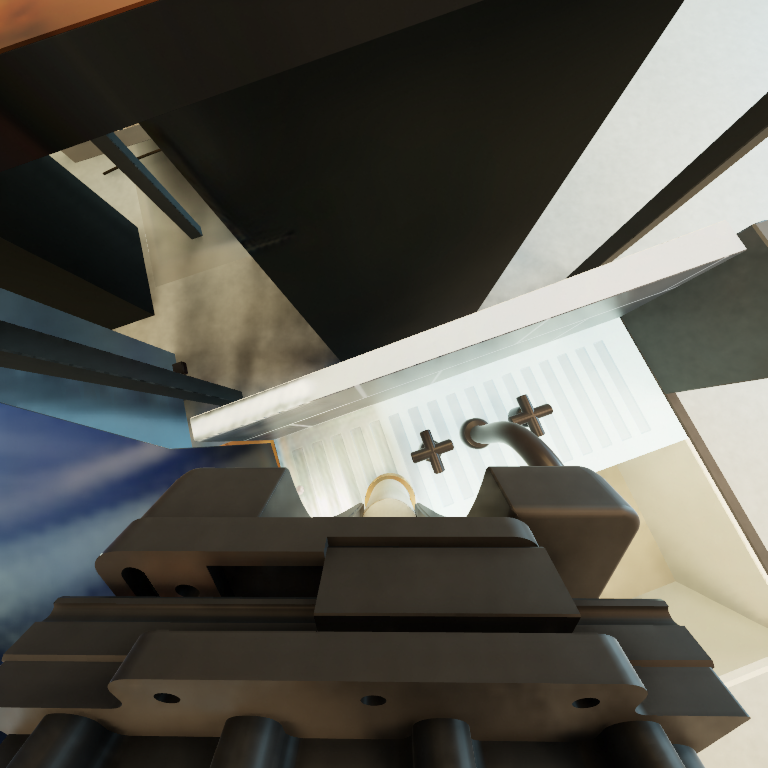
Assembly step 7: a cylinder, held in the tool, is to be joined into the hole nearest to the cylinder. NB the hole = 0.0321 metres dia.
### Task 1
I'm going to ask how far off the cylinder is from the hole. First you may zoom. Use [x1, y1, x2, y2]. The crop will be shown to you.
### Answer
[340, 450, 440, 550]
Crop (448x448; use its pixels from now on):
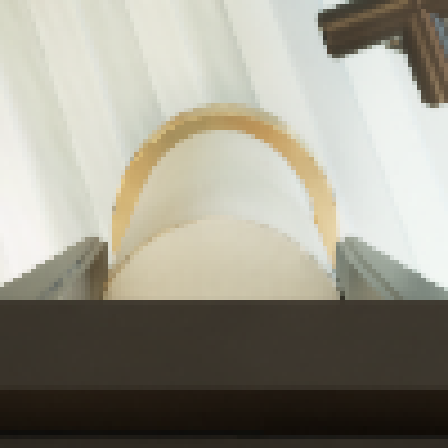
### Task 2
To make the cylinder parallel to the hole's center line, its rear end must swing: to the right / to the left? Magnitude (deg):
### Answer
left, 0.9°
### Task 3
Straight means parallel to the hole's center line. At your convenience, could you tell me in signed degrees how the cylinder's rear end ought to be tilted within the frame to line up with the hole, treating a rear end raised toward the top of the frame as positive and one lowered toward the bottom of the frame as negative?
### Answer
-2.6°
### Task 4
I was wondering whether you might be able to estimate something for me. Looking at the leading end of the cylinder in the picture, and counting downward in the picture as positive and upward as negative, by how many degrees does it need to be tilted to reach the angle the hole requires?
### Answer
-2.6°
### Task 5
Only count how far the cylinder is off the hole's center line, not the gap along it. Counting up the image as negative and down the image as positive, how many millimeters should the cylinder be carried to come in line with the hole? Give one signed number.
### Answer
+3 mm
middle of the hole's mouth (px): x=225, y=232
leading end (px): x=222, y=217
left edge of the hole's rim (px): x=132, y=232
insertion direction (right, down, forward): [0.04, 0.19, 0.98]
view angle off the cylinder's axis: 9.4°
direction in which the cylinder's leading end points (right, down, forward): [0.02, 0.24, 0.97]
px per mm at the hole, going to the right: 5.7
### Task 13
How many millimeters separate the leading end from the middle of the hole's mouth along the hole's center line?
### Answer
Unclear from nearly end-on: probably 0 to 18 mm. A side view would help.
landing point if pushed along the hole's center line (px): x=222, y=215
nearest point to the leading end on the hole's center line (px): x=224, y=234
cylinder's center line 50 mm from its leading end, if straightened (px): x=216, y=300
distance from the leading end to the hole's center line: 3 mm
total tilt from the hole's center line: 2.7°
